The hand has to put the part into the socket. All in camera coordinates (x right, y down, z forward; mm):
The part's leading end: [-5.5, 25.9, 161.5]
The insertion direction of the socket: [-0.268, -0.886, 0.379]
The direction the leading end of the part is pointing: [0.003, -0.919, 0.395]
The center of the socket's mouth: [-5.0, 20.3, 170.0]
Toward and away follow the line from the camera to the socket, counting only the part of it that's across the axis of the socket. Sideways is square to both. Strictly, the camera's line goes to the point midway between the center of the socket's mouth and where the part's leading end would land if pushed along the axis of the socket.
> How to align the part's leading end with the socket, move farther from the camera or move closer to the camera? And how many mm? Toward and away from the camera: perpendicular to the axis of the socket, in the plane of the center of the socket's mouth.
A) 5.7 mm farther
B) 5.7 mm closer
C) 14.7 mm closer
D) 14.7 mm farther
A

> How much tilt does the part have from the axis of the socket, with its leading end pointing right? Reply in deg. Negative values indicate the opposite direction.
16

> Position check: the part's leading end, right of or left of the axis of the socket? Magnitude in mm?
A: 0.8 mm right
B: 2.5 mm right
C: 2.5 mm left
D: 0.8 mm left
C

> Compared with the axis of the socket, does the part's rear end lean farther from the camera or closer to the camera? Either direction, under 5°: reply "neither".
neither
